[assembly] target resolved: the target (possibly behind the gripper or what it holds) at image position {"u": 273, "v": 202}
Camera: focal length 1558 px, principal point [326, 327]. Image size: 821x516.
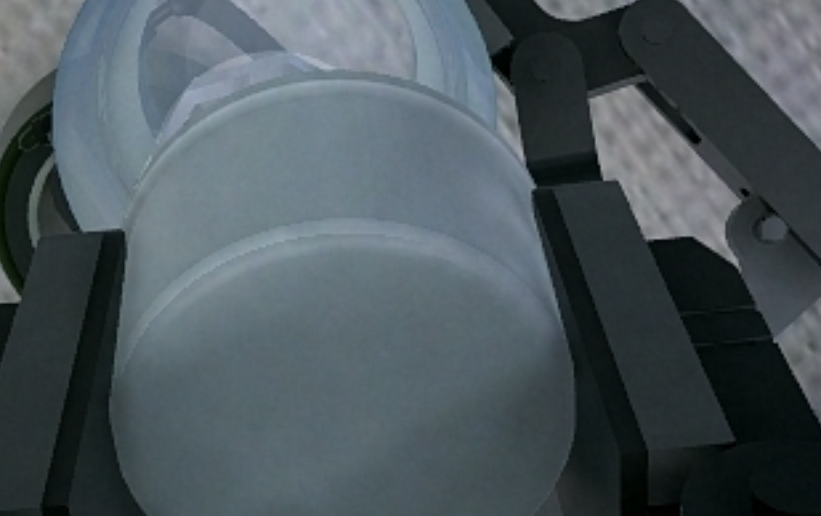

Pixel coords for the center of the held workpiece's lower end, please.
[334, 266]
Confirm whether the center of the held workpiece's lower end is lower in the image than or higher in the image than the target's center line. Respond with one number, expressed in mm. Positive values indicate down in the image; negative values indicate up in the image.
0
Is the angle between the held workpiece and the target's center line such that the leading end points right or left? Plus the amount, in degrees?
0°
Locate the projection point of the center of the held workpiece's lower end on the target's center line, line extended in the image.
[269, 266]
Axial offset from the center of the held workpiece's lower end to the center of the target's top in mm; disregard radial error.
Unclear from nearly end-on: roughly 17 to 34 mm. A look from the side would settle it.
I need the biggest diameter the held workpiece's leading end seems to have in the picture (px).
430 px
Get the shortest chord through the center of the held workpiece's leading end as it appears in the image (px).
367 px
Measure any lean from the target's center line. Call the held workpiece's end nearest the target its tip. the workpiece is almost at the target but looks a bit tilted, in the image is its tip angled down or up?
its tip is angled up.
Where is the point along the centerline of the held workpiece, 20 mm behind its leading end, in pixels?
[344, 419]
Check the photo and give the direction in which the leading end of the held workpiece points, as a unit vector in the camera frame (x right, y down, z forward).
[-0.03, -0.56, 0.83]
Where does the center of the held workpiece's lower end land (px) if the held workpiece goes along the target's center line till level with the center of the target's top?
[325, 202]
